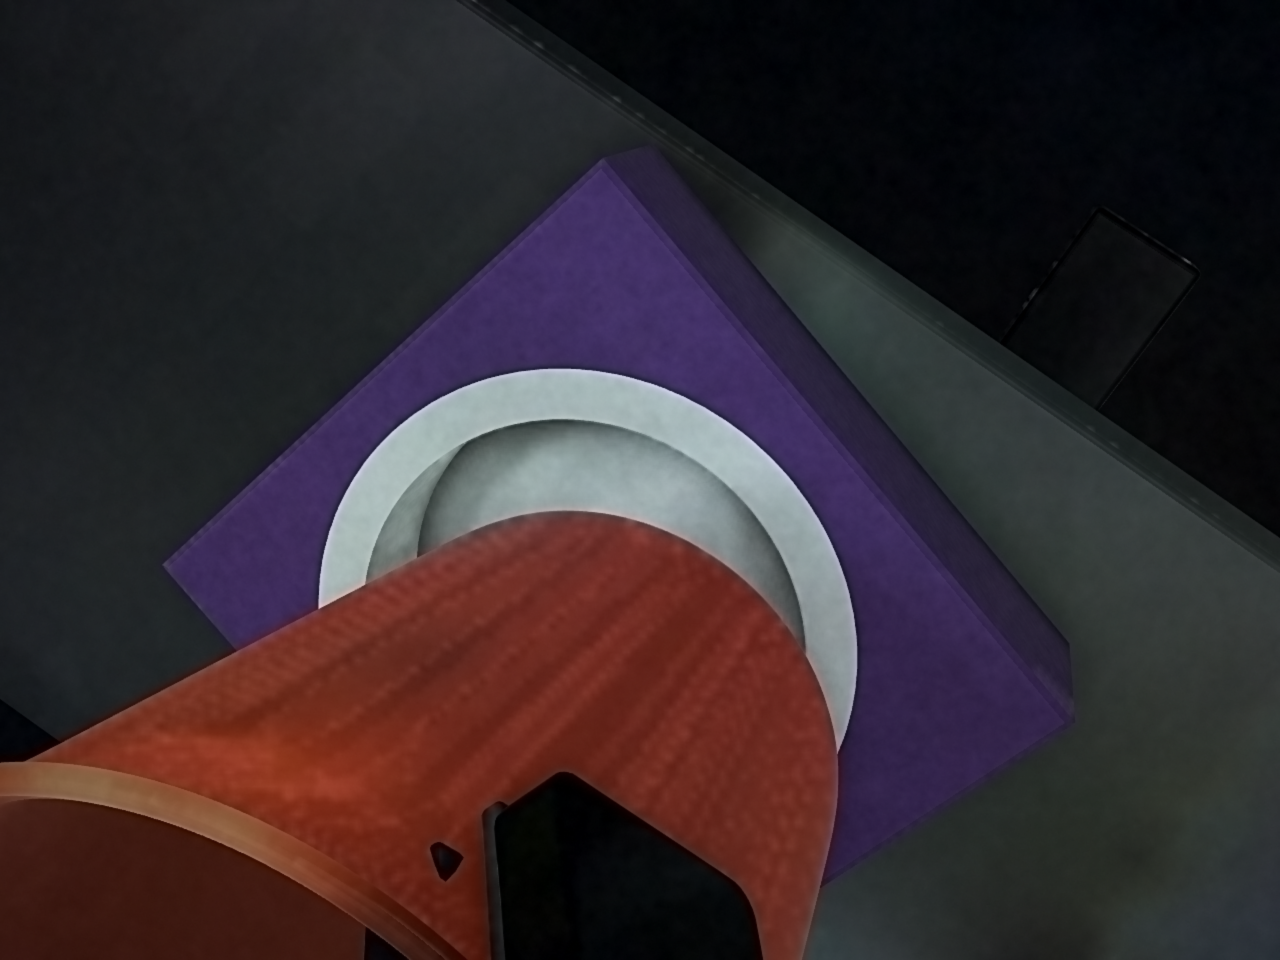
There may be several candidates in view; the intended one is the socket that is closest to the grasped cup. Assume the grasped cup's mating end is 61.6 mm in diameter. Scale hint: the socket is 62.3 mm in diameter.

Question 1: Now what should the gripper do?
Tilt the grasped cup's rear end 7° right and 4° up in the image, pivoting on its leading end. Shift the grasped cup 11.0 mm left. Then slide it straight in.
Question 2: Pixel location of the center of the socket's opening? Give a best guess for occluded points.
[577, 642]
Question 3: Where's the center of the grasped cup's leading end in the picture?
[608, 728]
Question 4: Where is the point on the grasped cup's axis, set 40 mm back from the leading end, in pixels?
[453, 923]
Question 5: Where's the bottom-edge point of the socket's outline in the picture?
[579, 848]
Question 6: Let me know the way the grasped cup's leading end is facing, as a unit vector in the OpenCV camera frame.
[0.35, -0.33, 0.88]
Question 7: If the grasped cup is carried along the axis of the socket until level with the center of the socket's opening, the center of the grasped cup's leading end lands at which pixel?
[656, 649]
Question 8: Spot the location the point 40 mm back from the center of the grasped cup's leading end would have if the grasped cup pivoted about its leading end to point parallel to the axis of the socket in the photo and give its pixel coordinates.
[501, 905]
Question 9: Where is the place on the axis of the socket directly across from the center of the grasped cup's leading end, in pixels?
[519, 719]
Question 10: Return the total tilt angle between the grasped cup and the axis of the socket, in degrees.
8°
